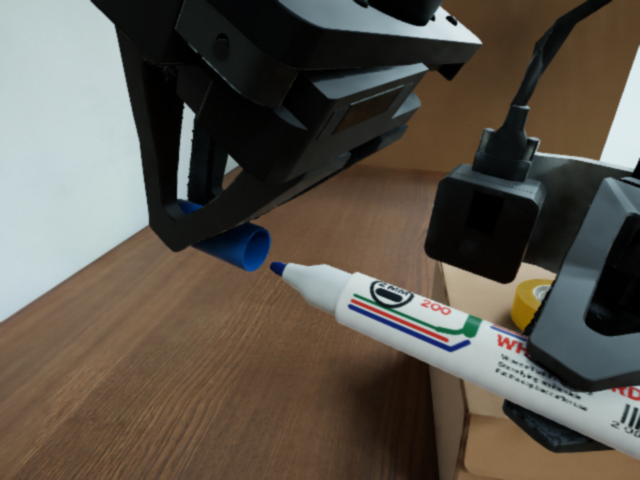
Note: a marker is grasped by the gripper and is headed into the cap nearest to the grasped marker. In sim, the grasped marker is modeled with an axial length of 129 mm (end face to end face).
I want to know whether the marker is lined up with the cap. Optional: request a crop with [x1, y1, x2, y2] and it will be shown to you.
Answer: [180, 170, 360, 350]
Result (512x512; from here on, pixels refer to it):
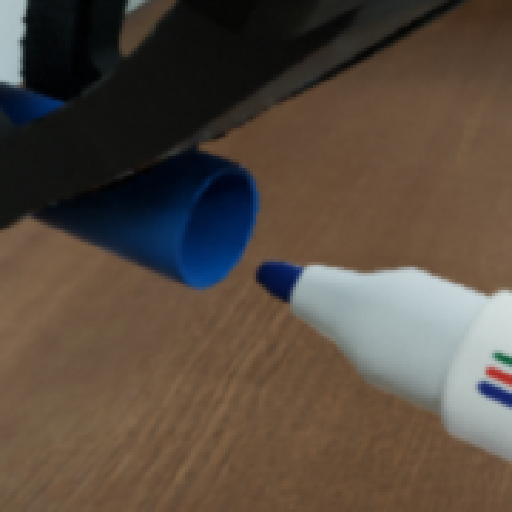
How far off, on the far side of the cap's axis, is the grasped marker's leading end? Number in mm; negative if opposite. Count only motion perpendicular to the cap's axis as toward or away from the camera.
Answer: -4
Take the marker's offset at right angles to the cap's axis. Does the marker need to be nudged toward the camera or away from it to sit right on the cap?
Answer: Away from it
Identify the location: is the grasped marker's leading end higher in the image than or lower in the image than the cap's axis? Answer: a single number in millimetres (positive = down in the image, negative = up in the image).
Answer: 3
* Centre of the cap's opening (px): [219, 227]
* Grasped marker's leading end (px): [257, 269]
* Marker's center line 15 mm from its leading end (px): [372, 317]
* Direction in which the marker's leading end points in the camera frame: [-0.85, -0.31, 0.42]
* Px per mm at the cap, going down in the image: 8.7
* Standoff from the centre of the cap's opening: 9 mm
